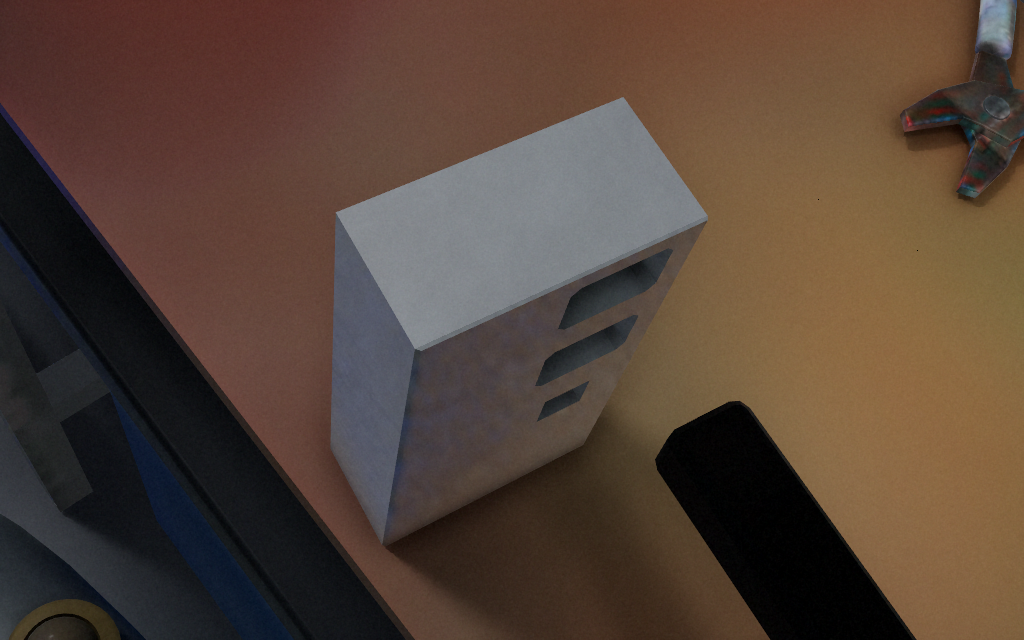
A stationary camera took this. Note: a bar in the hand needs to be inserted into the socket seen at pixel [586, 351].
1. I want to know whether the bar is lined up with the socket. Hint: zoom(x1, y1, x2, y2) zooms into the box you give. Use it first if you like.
zoom(410, 90, 960, 640)
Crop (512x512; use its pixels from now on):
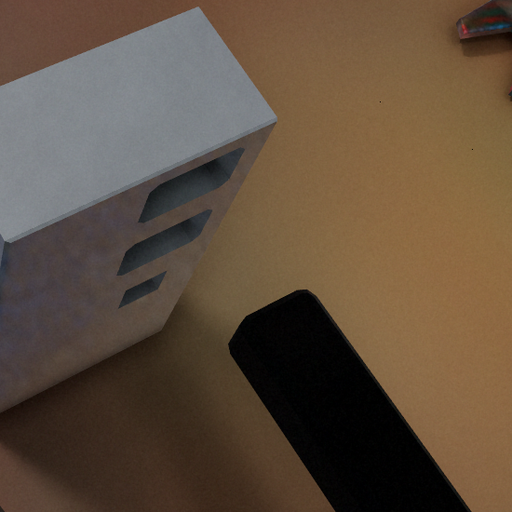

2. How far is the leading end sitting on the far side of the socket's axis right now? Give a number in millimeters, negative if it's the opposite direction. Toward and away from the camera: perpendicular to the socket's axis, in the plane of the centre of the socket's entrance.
-8.5

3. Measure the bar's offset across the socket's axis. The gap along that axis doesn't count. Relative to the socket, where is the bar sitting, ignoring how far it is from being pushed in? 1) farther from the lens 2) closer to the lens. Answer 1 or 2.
2

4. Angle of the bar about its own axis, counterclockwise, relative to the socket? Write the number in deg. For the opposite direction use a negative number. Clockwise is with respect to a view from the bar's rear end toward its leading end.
-2

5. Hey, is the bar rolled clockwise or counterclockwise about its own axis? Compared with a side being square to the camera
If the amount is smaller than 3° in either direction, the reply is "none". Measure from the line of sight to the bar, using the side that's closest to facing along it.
Clockwise

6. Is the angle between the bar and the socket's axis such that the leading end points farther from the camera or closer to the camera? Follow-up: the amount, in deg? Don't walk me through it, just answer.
Farther, 3°

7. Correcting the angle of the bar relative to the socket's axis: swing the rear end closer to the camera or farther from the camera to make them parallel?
Farther

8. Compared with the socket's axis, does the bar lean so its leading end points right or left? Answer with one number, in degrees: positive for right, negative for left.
-1

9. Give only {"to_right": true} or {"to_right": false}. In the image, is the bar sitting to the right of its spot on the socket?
{"to_right": true}

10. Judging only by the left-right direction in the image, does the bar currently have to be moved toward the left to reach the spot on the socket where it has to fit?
Yes

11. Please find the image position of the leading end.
[265, 313]

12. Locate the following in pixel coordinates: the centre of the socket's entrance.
[164, 243]

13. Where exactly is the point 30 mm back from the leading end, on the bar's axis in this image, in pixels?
[367, 460]

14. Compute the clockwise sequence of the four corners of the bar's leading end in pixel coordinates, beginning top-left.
[238, 317], [308, 281], [290, 309], [222, 344]

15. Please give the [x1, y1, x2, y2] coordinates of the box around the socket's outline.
[114, 205, 215, 278]

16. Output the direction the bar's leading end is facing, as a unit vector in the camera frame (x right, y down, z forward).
[-0.50, -0.78, 0.37]

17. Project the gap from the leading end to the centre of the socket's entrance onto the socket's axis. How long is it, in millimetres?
23.1 mm

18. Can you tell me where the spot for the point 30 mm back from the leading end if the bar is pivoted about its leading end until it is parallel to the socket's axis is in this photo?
[363, 463]

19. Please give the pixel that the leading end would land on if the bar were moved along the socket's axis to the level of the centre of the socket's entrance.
[195, 207]
